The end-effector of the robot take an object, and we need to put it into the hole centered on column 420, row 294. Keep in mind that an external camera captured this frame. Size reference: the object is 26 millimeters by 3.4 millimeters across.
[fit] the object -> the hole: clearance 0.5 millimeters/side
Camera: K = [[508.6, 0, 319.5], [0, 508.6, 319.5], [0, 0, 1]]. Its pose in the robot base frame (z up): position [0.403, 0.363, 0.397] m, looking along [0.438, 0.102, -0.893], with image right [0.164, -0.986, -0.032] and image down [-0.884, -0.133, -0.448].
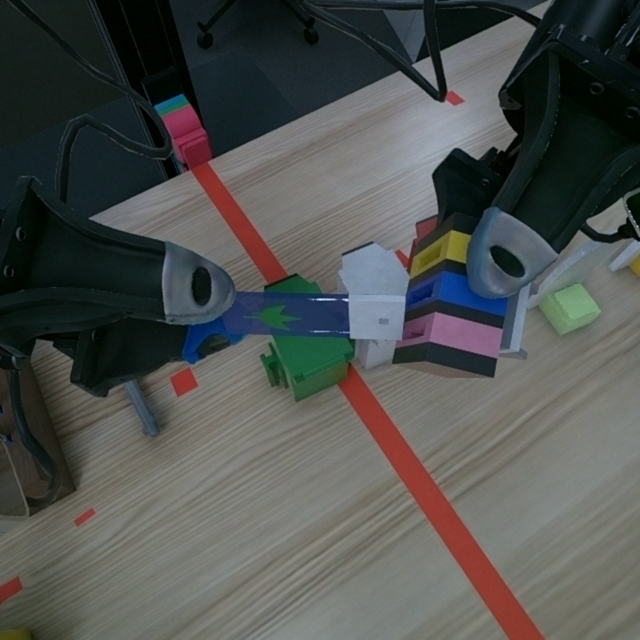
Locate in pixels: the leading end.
(404, 318)
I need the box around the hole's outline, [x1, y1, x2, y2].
[408, 283, 434, 304]
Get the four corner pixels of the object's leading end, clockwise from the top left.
(406, 294), (406, 301), (402, 340), (402, 334)
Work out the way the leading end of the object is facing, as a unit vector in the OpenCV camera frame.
[0.99, 0.03, -0.12]
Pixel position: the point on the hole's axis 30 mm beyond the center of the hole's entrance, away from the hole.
(351, 276)
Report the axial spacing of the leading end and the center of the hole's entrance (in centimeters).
0.55 cm
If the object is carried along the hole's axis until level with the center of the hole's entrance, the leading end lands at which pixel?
(417, 322)
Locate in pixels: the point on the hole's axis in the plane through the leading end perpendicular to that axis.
(408, 291)
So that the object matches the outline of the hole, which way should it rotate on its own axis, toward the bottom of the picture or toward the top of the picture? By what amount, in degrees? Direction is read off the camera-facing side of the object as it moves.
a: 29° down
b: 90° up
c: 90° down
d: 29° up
a
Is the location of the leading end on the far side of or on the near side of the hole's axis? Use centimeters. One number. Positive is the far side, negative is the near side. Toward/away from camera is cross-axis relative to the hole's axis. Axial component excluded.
-0.53
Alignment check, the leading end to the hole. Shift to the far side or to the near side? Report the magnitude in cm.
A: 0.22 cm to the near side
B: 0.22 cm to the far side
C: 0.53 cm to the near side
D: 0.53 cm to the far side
D
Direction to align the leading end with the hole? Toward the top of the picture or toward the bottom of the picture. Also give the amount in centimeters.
up, 1.12 cm
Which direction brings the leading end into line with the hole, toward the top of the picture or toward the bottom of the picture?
up
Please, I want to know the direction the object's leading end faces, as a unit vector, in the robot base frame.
[0.08, -0.99, 0.06]
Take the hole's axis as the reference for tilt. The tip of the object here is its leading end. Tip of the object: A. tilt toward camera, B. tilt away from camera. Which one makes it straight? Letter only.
B
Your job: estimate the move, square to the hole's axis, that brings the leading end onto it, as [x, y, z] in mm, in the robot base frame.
[12.3, -0.3, 1.0]
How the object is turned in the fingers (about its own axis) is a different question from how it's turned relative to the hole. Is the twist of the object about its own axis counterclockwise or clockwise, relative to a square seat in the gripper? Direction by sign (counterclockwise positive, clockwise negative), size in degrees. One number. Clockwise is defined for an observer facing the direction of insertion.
14
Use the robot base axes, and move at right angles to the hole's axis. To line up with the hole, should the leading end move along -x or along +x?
+x
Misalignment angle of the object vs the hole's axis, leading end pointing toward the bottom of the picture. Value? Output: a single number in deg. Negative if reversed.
-13
